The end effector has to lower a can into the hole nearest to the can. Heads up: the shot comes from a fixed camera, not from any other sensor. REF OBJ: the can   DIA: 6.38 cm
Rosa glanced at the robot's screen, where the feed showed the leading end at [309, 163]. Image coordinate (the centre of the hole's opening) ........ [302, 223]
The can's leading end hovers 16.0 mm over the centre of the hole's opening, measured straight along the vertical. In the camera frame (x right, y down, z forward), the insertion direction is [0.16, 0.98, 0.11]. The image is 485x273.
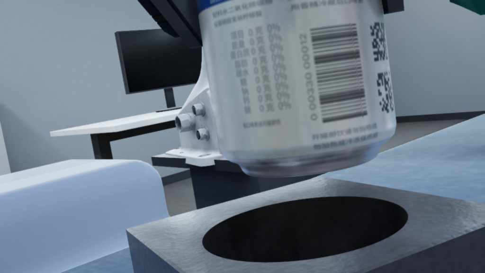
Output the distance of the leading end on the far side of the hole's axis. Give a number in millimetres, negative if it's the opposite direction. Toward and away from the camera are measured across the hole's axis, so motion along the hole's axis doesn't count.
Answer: 21

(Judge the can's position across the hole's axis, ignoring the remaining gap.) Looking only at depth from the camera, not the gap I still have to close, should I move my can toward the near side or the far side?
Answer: Toward the near side.

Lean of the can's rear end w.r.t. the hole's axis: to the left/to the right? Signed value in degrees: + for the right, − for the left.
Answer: 1

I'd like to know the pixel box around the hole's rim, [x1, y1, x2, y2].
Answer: [202, 196, 407, 262]

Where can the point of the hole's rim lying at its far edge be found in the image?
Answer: [300, 199]

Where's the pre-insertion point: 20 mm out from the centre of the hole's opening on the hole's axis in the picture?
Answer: [293, 164]

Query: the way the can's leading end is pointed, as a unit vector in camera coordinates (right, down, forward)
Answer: [0.15, 0.98, 0.10]

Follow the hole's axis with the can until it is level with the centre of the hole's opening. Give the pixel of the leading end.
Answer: [315, 205]
